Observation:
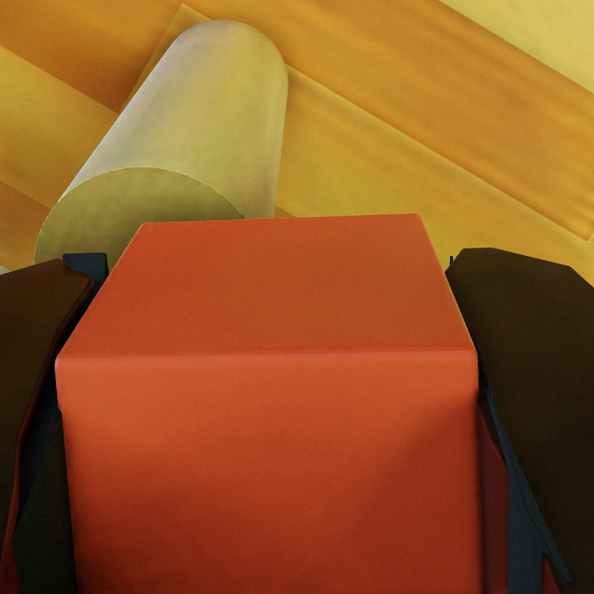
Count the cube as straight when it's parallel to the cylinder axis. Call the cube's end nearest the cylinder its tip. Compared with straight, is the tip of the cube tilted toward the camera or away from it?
The tip is tilted 7.8° away from the camera.
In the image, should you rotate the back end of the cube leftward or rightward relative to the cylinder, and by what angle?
Rightward, 1.8°
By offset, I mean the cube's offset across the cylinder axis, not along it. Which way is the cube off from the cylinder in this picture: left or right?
right
